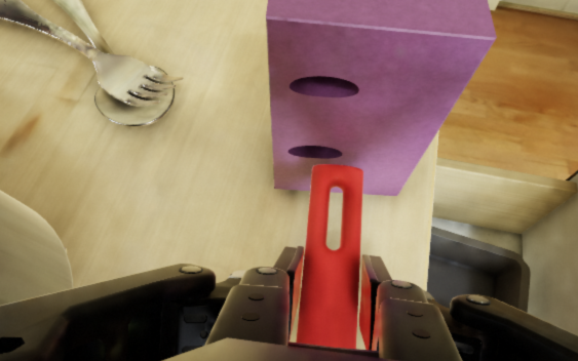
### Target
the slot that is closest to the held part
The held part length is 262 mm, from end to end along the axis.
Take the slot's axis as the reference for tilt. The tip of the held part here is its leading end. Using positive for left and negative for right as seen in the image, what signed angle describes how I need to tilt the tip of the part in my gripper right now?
4°
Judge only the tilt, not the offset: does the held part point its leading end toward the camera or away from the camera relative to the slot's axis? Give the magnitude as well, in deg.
toward, 2°
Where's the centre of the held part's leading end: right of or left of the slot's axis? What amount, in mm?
right, 10.0 mm
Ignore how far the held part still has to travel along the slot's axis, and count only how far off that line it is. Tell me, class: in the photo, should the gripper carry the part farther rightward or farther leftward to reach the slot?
It should carry it farther leftward.
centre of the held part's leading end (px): [338, 166]
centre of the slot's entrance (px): [315, 152]
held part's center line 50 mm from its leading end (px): [328, 288]
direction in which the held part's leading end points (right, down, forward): [0.08, -0.90, 0.43]
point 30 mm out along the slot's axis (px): [312, 217]
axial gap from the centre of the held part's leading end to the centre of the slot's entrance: 6.6 mm
